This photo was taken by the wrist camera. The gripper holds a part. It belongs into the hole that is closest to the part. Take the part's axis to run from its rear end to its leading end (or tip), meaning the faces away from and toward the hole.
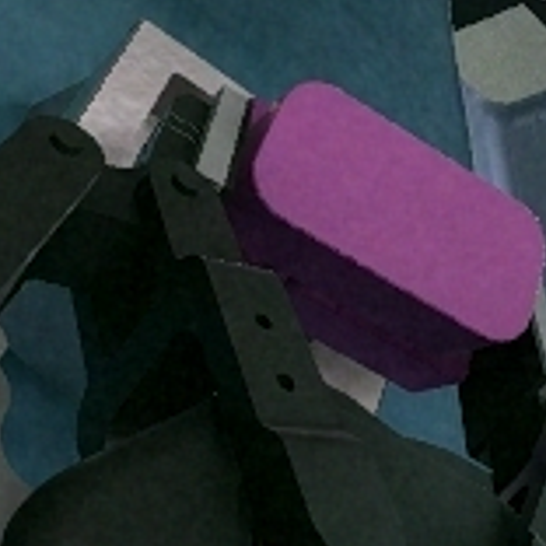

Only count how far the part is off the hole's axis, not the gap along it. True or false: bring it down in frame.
False
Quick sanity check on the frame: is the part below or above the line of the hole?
Below
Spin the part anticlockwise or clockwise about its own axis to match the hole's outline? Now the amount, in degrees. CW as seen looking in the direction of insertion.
Clockwise, 1.0 degrees
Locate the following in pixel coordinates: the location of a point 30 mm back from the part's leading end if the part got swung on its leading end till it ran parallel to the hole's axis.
[402, 218]
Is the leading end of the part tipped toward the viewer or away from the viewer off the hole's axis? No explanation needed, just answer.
Away
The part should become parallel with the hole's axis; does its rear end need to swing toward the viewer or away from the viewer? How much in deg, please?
Away, 7.3 degrees
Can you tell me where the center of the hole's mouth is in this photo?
[261, 205]
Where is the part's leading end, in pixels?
[317, 258]
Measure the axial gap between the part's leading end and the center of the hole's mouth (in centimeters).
1.0 cm
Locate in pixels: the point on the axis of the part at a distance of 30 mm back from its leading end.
[385, 222]
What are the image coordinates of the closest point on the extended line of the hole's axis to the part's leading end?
[284, 191]
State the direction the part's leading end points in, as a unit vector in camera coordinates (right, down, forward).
[-0.45, 0.41, 0.80]
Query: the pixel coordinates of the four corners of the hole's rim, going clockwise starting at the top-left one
[174, 69], [392, 221], [350, 343], [105, 185]
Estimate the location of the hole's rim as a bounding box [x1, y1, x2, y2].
[105, 69, 392, 343]
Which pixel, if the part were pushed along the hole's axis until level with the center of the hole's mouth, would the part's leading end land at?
[293, 270]
